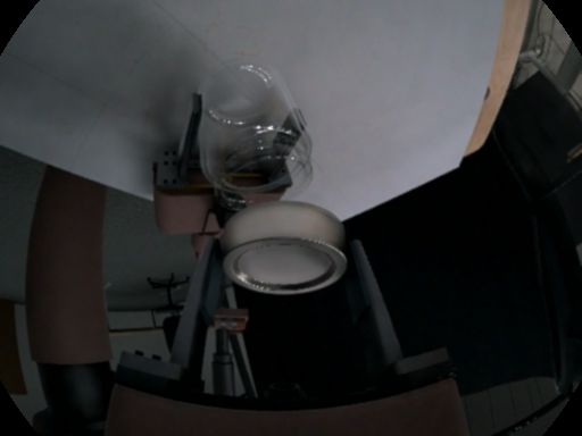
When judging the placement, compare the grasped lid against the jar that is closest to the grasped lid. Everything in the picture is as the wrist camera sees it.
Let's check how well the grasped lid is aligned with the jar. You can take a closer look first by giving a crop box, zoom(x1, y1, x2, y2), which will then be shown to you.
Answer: zoom(150, 110, 370, 330)
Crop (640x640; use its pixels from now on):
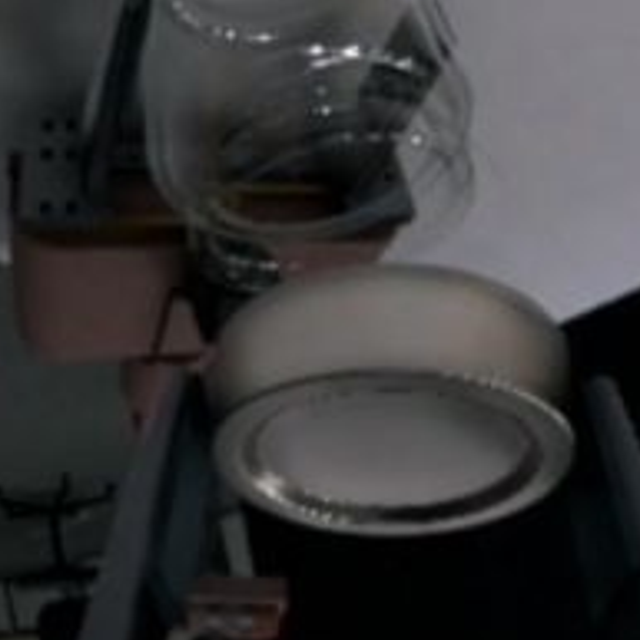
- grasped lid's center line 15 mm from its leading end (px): x=391, y=446
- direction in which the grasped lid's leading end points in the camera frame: [-0.02, -0.78, 0.63]

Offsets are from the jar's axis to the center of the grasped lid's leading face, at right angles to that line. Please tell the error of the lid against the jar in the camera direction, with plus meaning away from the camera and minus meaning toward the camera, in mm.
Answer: +12 mm

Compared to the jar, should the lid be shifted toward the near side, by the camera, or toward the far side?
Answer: Toward the near side, 12 mm.
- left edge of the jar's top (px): x=198, y=268
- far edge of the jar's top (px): x=354, y=288
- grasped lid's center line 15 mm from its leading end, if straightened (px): x=411, y=451
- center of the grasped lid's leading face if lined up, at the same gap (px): x=376, y=368
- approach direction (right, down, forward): [-0.27, -0.89, 0.37]
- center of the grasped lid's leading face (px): x=391, y=382

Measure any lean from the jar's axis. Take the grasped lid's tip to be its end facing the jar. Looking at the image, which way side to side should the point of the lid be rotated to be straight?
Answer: Left

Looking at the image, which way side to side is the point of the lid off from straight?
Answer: Right
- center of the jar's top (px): x=337, y=228

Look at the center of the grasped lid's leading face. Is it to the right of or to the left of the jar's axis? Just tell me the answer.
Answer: right

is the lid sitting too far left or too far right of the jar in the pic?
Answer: too far right

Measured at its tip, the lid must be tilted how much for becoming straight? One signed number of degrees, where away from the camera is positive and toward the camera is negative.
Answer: -18°
